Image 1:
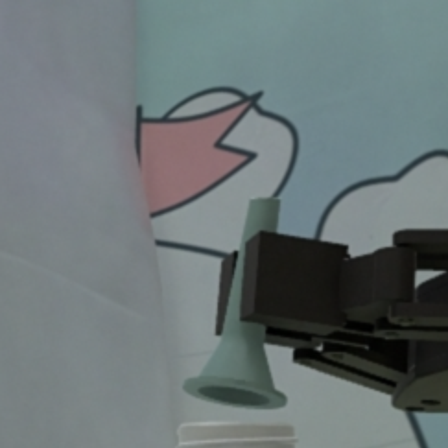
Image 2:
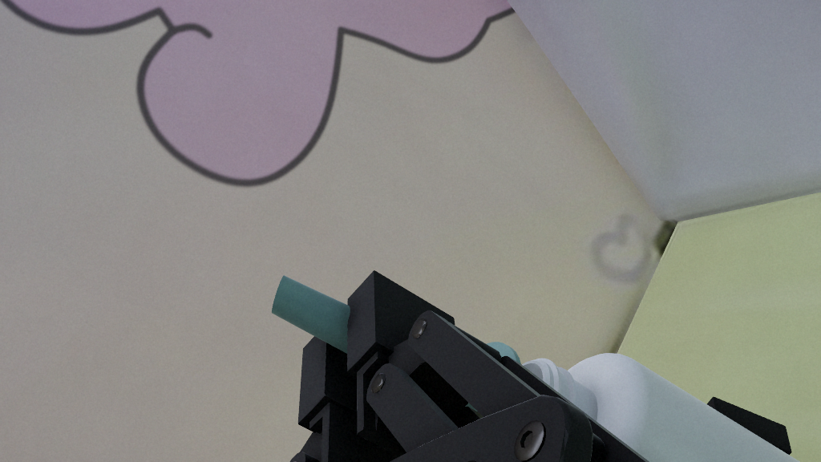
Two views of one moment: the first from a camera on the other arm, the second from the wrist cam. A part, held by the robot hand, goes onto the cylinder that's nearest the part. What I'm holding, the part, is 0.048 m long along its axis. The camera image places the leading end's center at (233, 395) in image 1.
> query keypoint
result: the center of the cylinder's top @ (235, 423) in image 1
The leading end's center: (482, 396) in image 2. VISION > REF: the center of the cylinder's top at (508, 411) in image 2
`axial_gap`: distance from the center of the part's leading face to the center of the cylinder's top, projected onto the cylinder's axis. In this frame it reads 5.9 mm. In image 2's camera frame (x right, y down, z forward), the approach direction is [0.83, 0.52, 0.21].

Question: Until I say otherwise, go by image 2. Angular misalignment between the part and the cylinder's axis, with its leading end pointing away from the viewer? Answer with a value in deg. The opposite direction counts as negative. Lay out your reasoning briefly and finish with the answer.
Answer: If it were straight, the part would be seen about 69° from end-on
It's seen about 56° from end-on
Its back end leans 69 - 56 = 13° toward the viewer, so its leading end points away from the viewer
Answer: 13
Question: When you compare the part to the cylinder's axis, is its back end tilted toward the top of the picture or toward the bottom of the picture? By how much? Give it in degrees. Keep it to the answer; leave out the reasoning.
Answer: 4° down
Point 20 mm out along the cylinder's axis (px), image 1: (231, 331)
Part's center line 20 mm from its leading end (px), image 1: (247, 308)
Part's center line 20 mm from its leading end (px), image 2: (400, 355)
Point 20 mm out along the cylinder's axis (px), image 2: (422, 360)
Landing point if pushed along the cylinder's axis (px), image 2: (508, 411)
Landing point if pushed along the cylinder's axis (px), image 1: (234, 423)
